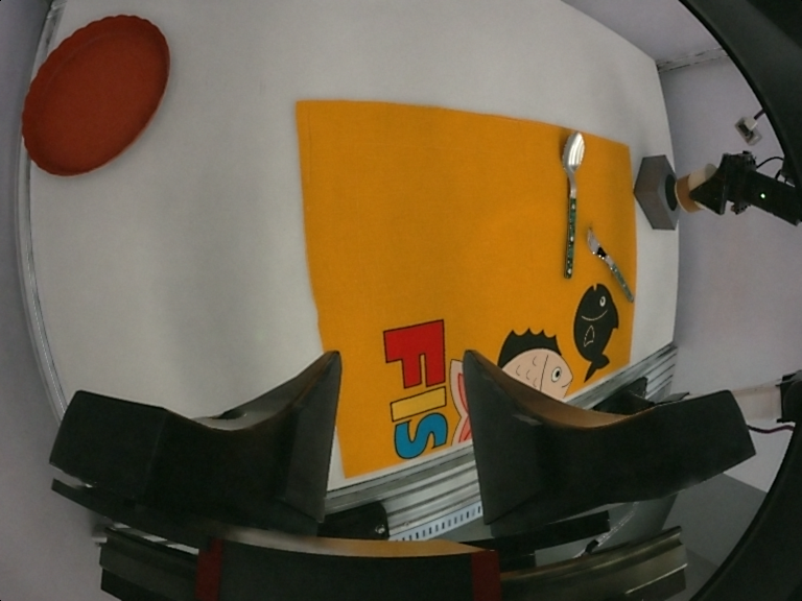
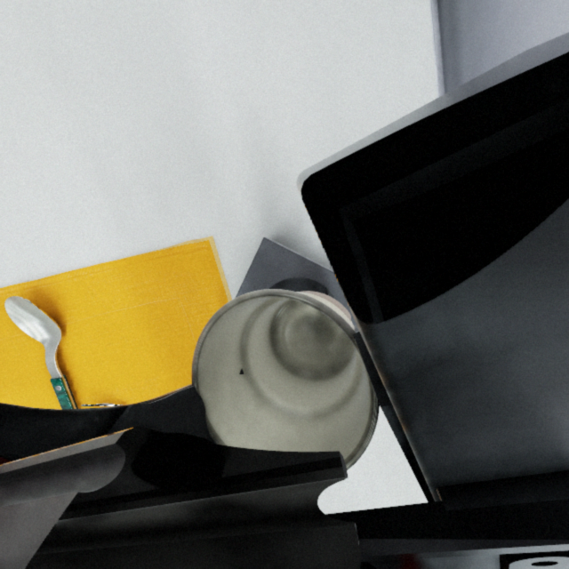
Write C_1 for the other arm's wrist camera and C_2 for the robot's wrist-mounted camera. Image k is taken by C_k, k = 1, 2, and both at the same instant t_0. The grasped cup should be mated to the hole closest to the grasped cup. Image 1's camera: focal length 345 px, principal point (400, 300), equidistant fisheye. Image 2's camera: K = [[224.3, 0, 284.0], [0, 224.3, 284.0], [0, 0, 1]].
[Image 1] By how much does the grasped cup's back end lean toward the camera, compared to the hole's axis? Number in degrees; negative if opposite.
+13
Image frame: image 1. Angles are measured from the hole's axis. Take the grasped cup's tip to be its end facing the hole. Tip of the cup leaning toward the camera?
No
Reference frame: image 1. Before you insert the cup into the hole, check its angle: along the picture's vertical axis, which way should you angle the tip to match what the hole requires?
Up
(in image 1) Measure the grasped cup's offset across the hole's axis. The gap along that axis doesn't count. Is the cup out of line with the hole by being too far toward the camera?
No
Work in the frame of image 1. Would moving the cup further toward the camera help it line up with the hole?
Yes
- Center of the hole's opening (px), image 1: (671, 192)
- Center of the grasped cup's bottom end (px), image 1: (683, 196)
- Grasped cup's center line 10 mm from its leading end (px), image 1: (687, 194)
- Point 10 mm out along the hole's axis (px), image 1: (676, 192)
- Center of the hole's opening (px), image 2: (297, 318)
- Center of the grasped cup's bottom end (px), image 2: (310, 336)
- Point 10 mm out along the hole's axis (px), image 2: (298, 323)
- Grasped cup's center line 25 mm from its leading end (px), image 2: (303, 345)
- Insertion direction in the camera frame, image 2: [0.00, -0.19, 0.98]
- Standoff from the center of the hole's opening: 23.4 mm
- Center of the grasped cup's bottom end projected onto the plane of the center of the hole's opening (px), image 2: (307, 324)
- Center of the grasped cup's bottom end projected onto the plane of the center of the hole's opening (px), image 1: (673, 196)
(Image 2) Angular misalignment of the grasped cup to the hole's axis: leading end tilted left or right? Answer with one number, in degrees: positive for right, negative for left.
+14
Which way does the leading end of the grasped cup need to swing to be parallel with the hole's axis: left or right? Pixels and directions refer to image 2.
Left
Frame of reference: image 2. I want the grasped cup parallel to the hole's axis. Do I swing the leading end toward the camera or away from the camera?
Toward
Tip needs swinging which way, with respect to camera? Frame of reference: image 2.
Toward the camera.
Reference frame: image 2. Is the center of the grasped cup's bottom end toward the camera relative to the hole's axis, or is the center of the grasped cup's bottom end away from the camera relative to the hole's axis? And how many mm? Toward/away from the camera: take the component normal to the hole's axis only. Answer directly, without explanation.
7.1 mm away
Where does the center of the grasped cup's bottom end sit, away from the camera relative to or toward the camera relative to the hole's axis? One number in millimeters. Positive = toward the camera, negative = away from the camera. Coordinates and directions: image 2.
-7.1
